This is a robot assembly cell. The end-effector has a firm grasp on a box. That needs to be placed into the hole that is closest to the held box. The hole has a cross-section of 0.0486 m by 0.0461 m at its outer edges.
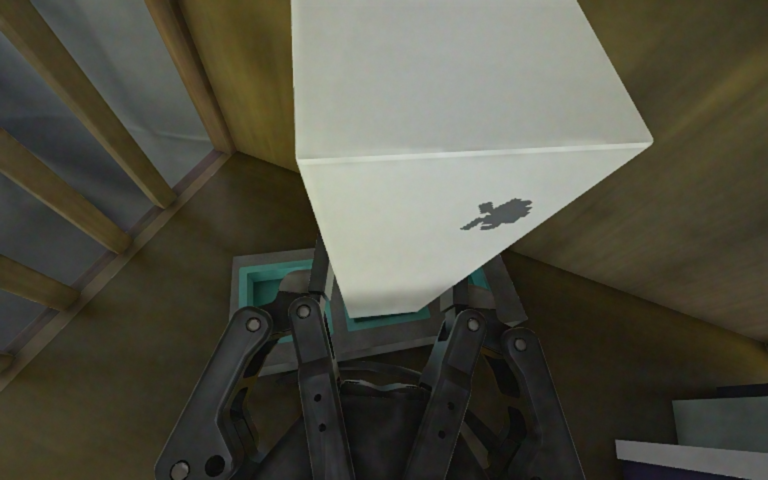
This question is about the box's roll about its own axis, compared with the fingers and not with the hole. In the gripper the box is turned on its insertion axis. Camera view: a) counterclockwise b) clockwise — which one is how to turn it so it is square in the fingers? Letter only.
b
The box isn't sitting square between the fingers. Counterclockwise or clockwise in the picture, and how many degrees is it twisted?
Counterclockwise, 10.5°
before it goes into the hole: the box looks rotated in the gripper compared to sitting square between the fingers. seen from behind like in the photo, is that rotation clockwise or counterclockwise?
counterclockwise
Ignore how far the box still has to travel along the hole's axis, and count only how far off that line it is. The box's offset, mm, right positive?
-2.2 mm
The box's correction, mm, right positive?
2.2 mm
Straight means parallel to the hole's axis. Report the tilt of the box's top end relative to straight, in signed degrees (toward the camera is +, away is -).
+10.3°
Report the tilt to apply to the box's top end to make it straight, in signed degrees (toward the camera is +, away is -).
-10.3°
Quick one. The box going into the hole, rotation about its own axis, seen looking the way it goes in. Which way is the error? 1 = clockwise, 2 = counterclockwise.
1
